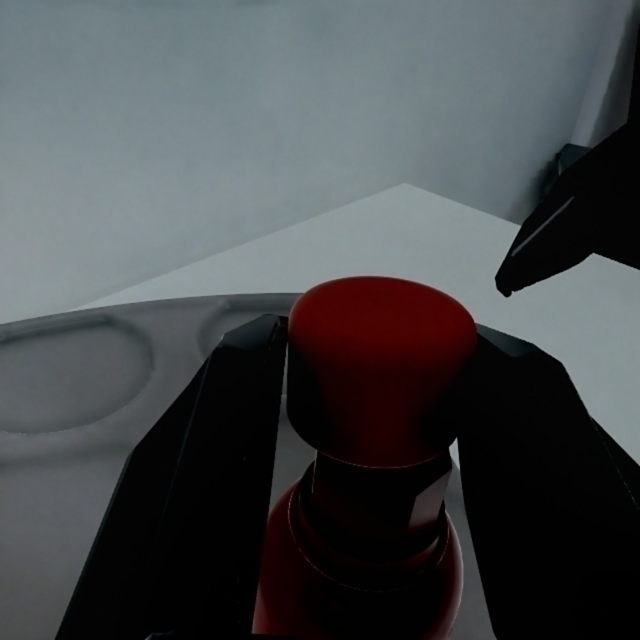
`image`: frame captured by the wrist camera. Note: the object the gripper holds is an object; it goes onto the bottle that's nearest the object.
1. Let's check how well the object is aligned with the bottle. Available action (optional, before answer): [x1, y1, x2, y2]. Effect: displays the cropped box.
[230, 280, 510, 560]
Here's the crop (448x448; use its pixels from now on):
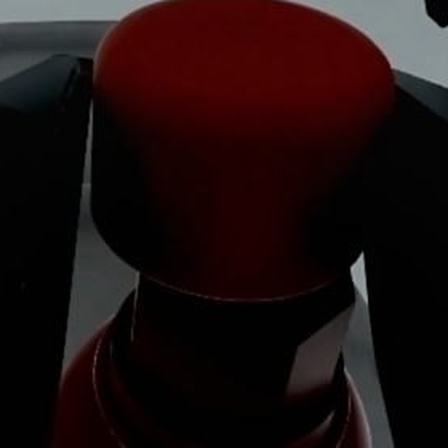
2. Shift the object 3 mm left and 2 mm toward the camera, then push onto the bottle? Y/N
No. That move goes the wrong way. Swing the object's upper end 3° right and 6° toward the camera, pivoting on its leading end. Shift the object 3 mm right and 2 mm toward the camera. Then slide it straight on.
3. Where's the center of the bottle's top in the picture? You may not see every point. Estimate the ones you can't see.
(246, 255)
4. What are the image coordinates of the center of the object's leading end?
(228, 208)
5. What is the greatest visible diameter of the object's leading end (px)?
279 px
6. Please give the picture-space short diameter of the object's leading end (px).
164 px
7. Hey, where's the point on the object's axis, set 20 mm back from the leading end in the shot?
(246, 46)
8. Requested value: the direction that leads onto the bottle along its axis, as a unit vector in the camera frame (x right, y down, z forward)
[-0.08, 0.82, 0.56]
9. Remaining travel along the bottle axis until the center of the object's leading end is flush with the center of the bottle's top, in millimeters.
5 mm
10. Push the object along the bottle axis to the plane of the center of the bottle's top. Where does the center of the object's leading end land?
(222, 238)
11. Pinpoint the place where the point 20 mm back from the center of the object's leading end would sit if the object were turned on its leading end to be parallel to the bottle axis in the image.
(255, 59)
